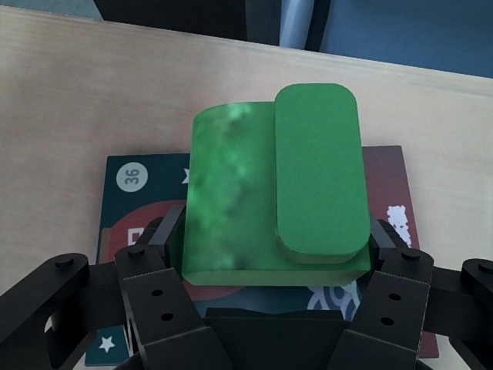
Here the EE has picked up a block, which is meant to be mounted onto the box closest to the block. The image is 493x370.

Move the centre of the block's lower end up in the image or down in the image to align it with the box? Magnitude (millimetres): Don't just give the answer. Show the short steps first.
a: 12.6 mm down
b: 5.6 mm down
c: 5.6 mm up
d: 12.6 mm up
Leading end at [268, 212], box at [255, 246]
Gap along the axis ≈ 11.4 mm
Pushed straight on, it lands at [267, 218]
Its miss has a component of 27.2 px up in the image
Scale that way ≈ 2.16 px/mm
Offset = 27.2 / 2.16 = 12.6 mm
=> a

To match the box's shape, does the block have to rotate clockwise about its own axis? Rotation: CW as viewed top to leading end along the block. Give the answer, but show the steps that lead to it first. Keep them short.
Across its leading end, its midline runs from [196, 212] to [340, 212]
Matched to the box, that would run from [196, 214] to [340, 209]
So it's rolled about 2° clockwise
=> No

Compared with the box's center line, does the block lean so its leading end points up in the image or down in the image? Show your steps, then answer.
Leading end at [268, 212]
50 mm back along its center line: [269, 163]
If it were straight, that would be at [269, 169]
The difference has a component of 6.0 px up in the image
At about 2.96 px/mm, that's 6.0 / 2.96 = 2.0 mm
Its top leans asin(2.0 / 50) = 2° that way, so its leading end points down in the image
=> Down

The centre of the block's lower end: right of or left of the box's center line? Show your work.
Leading end at [268, 212], box at [255, 246]
Gap along the axis ≈ 11.4 mm
Pushed straight on, it lands at [267, 218]
Its miss has a component of 12.8 px right
Scale that way ≈ 2.19 px/mm
Offset = 12.8 / 2.19 = 5.8 mm
=> Right
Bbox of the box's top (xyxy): [82, 142, 441, 367]
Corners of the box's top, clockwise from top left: [105, 154], [402, 142], [441, 359], [82, 367]
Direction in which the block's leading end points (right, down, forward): [0.04, 0.37, 0.93]
